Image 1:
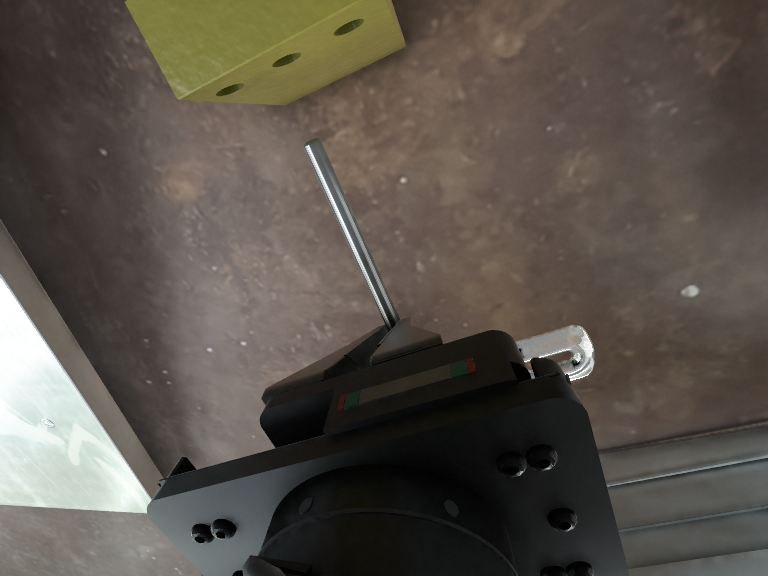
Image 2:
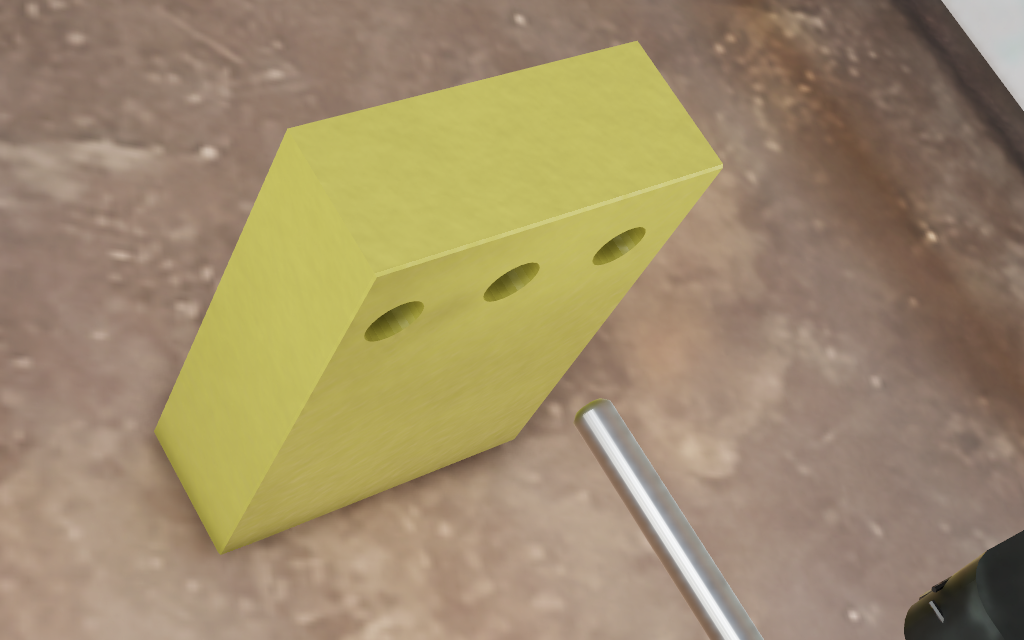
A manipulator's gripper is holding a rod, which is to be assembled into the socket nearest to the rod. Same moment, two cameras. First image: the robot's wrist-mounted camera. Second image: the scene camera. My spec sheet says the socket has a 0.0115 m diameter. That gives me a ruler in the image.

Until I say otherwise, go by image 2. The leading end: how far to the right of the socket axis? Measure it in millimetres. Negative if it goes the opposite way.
-0.3
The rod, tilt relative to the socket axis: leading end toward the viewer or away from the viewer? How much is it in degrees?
1° toward
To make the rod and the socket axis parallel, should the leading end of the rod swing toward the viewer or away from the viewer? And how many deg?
1° away
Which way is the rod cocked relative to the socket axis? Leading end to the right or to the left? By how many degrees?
0°
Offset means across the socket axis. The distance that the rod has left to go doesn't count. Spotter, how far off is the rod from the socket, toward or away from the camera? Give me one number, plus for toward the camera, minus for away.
+4.6 mm
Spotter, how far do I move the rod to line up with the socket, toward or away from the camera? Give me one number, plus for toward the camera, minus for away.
-4.6 mm
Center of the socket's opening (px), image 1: (286, 60)
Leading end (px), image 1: (310, 140)
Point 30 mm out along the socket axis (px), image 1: (322, 141)
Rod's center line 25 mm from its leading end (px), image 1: (338, 201)
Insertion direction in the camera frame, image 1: [-0.37, -0.86, -0.35]
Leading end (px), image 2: (588, 407)
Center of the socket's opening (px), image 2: (511, 282)
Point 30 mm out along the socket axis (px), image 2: (599, 422)
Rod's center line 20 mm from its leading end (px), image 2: (652, 506)
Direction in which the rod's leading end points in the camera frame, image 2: [-0.51, -0.81, 0.30]
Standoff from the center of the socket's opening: 28.0 mm
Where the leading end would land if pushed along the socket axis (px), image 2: (505, 275)
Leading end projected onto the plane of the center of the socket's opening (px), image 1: (276, 62)
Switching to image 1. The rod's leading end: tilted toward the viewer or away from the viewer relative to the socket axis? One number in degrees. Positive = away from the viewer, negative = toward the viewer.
0
